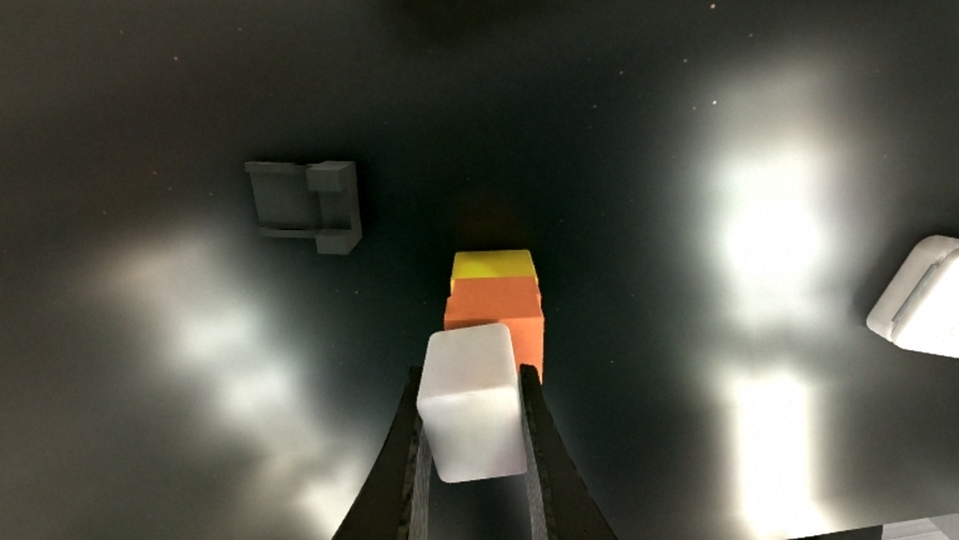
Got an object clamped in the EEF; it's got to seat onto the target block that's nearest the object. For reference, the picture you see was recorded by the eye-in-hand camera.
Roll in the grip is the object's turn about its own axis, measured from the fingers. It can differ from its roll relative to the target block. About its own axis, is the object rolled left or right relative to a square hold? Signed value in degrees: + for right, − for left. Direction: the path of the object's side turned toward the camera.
-9
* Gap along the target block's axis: 2.4 mm
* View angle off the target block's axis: 37°

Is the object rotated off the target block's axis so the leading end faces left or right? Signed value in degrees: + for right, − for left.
-1

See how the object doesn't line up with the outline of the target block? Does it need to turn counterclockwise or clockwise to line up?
clockwise
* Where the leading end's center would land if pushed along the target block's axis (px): [476, 361]
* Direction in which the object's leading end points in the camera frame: [0.00, -0.41, 0.91]

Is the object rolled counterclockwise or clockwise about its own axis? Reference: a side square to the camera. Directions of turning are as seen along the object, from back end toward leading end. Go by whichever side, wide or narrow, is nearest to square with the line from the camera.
Counterclockwise

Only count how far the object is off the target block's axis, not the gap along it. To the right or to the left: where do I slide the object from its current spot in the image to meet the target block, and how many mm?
To the right, 6.4 mm

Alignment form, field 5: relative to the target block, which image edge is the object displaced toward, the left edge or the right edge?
Left edge
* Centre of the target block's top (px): [494, 361]
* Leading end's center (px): [476, 365]
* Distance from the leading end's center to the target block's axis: 6.4 mm
